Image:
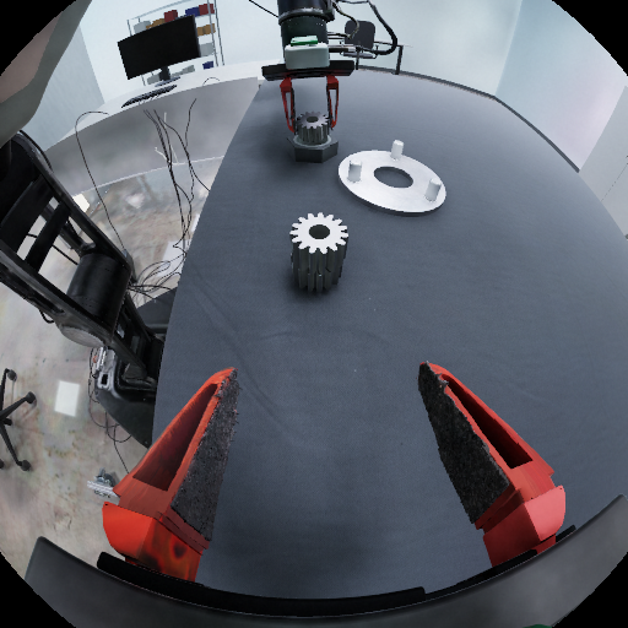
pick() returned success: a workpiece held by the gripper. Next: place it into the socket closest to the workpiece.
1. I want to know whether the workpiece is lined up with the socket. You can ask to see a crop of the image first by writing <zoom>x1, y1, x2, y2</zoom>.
<zoom>260, 40, 390, 170</zoom>
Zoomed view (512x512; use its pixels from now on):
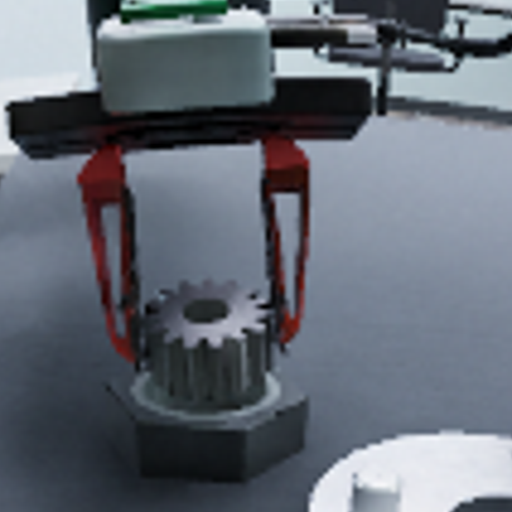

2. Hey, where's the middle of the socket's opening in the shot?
[205, 387]

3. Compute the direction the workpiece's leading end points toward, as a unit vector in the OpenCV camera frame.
[0.06, 0.24, 0.97]

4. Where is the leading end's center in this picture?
[210, 367]

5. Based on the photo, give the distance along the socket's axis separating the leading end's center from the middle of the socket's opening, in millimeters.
9

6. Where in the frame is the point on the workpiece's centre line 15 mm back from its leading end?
[208, 334]

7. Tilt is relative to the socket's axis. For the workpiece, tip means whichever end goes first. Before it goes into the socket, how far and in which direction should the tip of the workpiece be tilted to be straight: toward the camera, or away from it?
14° toward the camera

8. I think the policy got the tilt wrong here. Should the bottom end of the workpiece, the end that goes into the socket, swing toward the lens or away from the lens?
toward

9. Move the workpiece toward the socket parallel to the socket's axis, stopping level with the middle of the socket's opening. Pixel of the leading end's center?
[210, 389]

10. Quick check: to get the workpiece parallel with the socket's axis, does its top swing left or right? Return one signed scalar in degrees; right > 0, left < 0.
4

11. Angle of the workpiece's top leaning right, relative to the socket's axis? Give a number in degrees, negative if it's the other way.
-4

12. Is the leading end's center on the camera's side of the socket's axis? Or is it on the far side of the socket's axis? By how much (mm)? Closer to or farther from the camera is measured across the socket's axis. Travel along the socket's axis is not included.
Hard to tell from this view: somewhere between 9 mm to the camera's side and 9 mm to the far side. A closer look or another angle would help.
